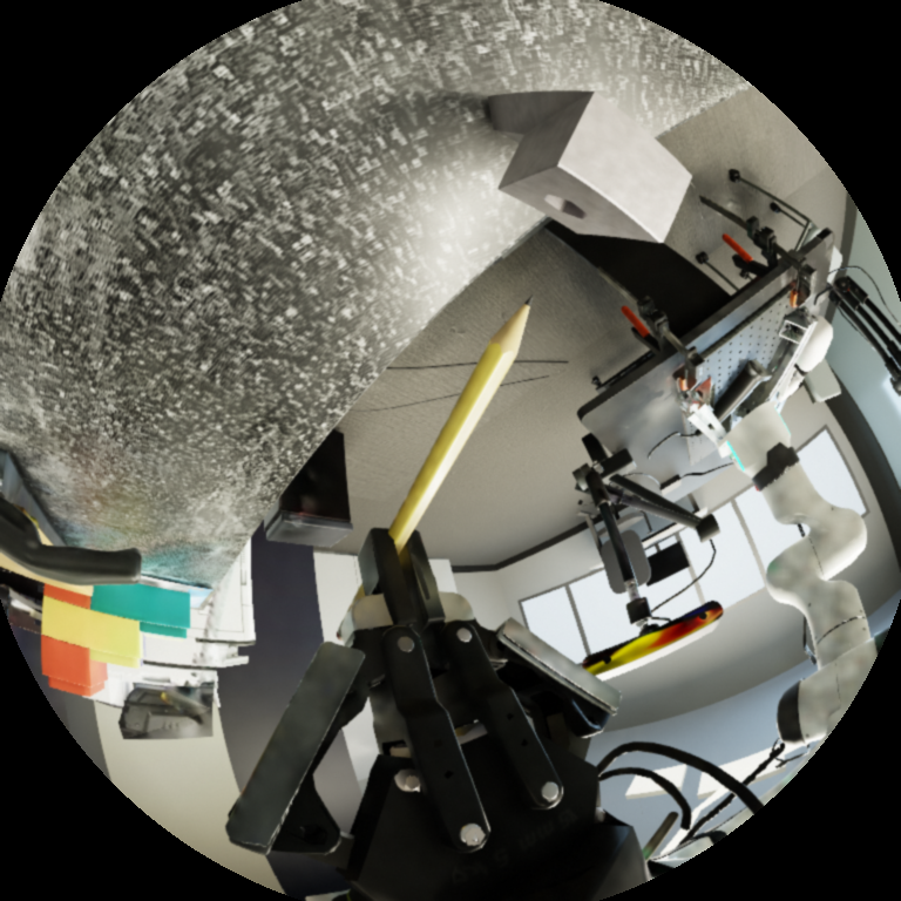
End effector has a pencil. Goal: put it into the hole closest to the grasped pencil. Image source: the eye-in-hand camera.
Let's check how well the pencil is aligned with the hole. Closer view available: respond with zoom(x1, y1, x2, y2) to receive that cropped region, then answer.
zoom(340, 140, 640, 440)
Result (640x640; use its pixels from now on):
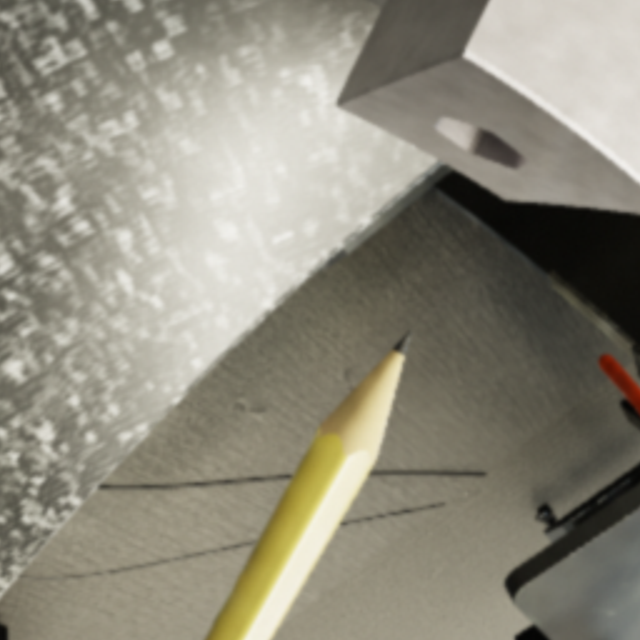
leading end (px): (410, 330)
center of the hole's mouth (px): (480, 143)
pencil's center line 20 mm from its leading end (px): (329, 475)
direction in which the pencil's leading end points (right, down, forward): [0.43, -0.76, -0.48]
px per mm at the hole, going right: 9.0
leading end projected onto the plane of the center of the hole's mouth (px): (497, 152)
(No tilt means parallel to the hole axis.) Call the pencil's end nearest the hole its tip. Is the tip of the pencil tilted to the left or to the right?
The tip is tilted to the right.
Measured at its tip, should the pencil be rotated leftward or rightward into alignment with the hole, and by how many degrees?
Leftward, 3°
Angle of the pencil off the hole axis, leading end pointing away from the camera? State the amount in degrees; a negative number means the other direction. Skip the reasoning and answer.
2
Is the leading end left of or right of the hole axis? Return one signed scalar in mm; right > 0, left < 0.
2
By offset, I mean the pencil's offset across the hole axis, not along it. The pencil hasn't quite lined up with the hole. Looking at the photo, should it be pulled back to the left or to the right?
It should be pulled back to the left.
